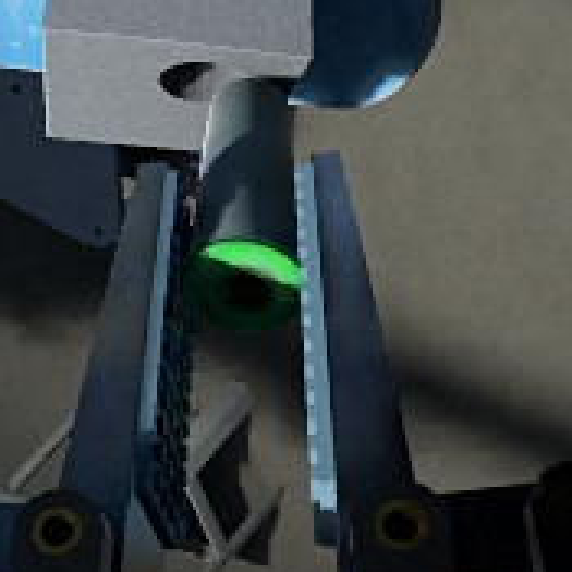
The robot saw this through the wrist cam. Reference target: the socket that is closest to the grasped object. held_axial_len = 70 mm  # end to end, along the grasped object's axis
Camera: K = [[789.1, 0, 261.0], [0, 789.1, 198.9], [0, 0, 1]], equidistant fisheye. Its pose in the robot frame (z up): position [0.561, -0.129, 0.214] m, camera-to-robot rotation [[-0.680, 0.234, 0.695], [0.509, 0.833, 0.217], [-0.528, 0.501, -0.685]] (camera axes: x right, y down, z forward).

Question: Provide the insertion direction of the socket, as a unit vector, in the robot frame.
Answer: [0.00, -0.71, -0.71]
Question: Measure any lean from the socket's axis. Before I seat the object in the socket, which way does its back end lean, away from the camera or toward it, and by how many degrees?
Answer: Toward the camera, by 39 degrees.
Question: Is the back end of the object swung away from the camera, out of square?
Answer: No
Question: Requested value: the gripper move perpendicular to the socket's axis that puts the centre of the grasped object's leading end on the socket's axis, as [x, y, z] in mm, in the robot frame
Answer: [6.8, -6.1, 6.1]
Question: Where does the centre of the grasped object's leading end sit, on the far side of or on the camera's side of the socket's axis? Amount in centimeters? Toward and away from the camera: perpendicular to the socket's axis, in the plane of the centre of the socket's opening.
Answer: 0.03 cm to the far side
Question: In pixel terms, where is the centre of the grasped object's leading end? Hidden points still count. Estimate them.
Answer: (250, 109)
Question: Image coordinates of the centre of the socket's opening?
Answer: (205, 83)
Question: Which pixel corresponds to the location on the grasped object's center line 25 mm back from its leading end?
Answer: (247, 161)
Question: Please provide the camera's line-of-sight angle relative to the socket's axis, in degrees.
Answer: 62
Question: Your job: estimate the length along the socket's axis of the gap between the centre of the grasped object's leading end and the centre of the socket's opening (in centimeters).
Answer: 0.66
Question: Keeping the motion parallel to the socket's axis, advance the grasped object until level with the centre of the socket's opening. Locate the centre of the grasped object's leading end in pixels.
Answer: (250, 85)
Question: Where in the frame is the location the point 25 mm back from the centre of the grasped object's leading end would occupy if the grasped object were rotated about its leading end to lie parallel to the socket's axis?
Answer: (248, 209)
